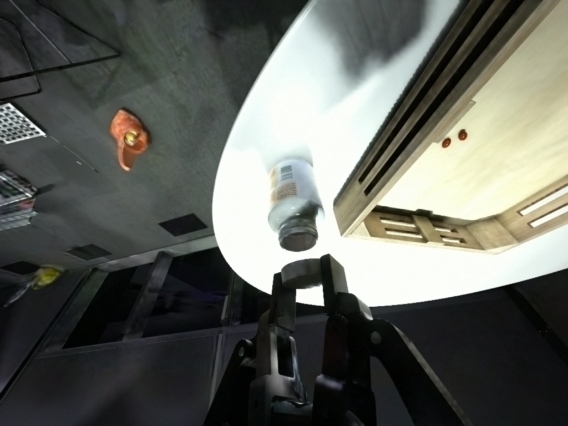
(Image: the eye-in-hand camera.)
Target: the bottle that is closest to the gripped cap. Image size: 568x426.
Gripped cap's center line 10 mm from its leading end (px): x=309, y=281
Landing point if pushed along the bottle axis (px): x=303, y=238
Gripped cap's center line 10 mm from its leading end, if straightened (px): x=308, y=281
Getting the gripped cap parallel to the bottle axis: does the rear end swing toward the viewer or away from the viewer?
Toward
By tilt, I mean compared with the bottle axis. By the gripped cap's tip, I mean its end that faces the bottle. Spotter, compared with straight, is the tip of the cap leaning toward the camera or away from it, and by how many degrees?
Toward the camera, 6°
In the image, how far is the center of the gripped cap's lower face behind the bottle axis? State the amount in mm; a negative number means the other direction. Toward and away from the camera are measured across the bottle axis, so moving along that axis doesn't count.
-7
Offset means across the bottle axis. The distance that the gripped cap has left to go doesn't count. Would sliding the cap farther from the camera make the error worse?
No
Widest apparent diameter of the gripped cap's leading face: 53 px
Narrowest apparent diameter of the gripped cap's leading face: 17 px
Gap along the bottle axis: 27 mm
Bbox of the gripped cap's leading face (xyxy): [281, 258, 333, 276]
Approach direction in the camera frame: [-0.04, -0.75, 0.66]
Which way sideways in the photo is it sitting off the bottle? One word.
right
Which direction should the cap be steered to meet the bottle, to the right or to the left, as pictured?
It should be steered to the left.
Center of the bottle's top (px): x=298, y=243
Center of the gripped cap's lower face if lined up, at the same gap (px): x=301, y=272
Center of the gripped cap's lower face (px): x=307, y=268
